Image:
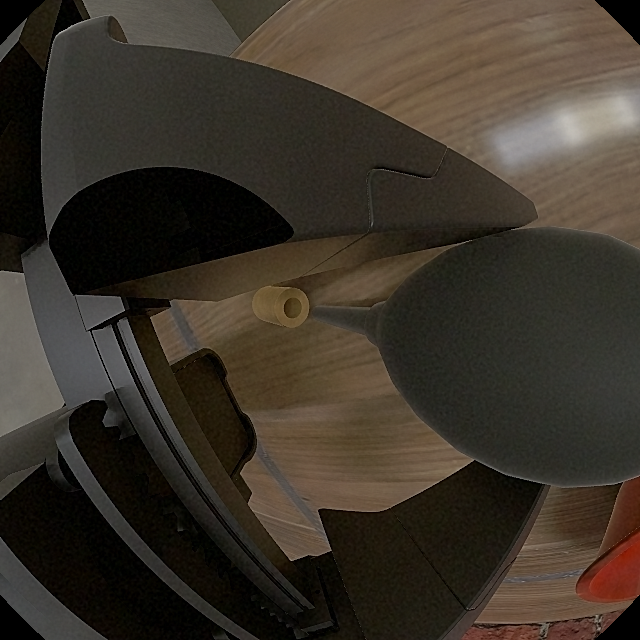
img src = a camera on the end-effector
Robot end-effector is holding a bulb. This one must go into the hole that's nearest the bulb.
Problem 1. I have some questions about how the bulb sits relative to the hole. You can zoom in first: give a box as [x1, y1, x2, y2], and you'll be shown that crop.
[250, 230, 380, 360]
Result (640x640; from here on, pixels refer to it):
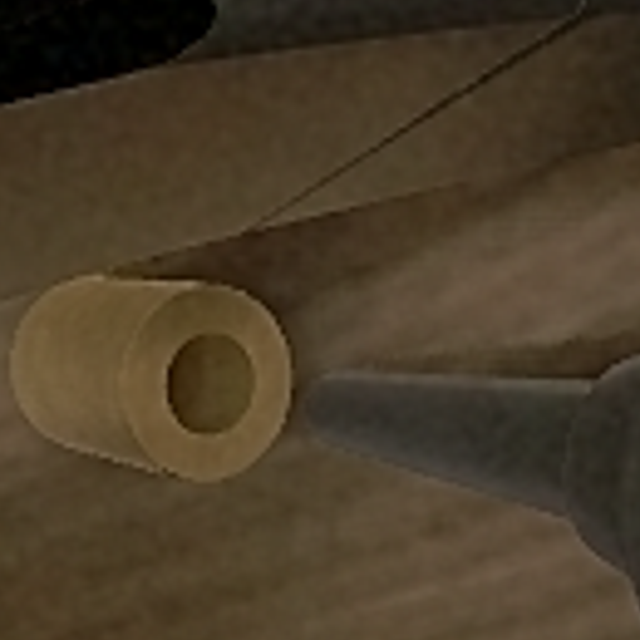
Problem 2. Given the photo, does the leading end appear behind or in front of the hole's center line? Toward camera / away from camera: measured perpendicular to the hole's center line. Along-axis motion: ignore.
Behind
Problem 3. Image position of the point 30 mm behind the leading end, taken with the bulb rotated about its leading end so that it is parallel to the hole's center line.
[580, 451]
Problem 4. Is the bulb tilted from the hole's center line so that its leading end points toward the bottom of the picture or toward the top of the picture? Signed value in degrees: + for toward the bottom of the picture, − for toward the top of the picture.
0
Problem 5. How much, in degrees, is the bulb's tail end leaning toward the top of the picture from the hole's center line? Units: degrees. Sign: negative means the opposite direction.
0
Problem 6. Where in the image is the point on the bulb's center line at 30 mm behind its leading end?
[563, 444]
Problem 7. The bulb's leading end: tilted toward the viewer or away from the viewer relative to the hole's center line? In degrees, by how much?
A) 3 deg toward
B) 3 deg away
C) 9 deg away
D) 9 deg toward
B
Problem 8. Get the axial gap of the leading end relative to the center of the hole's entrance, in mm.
12 mm
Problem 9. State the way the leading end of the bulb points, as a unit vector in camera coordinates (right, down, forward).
[-0.55, -0.11, 0.83]
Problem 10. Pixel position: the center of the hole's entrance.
[210, 383]
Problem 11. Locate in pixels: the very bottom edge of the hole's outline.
[201, 435]
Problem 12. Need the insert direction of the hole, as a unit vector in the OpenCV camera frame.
[-0.59, -0.12, 0.80]
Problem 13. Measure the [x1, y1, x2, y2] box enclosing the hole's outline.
[165, 331, 254, 435]
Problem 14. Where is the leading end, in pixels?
[332, 407]
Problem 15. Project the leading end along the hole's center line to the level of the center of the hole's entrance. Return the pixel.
[259, 394]
